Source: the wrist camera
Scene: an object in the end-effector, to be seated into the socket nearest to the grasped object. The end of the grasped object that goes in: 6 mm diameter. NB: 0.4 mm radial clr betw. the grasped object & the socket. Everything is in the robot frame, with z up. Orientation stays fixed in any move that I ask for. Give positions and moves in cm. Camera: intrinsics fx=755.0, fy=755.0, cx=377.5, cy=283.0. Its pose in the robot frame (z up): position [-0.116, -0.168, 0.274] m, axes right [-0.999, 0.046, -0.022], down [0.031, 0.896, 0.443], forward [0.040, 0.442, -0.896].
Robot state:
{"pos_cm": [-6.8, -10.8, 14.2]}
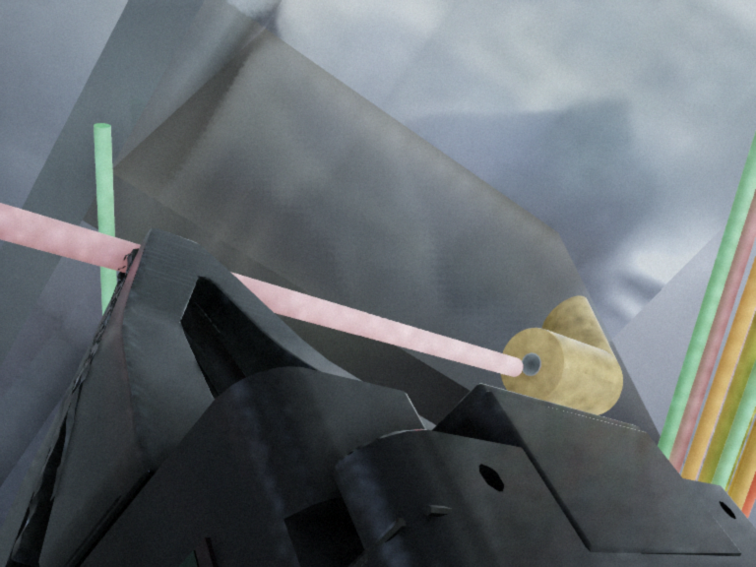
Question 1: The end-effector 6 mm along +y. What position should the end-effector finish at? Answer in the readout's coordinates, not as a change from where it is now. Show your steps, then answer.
Now at [-6.8, -10.8, 14.2]
Move by [0.0, 0.6, 0.0]
x: -6.8 + 0.0 = -6.8
y: -10.8 + 0.6 = -10.2
z: 14.2 + 0.0 = 14.2
So: [-6.8, -10.2, 14.2]
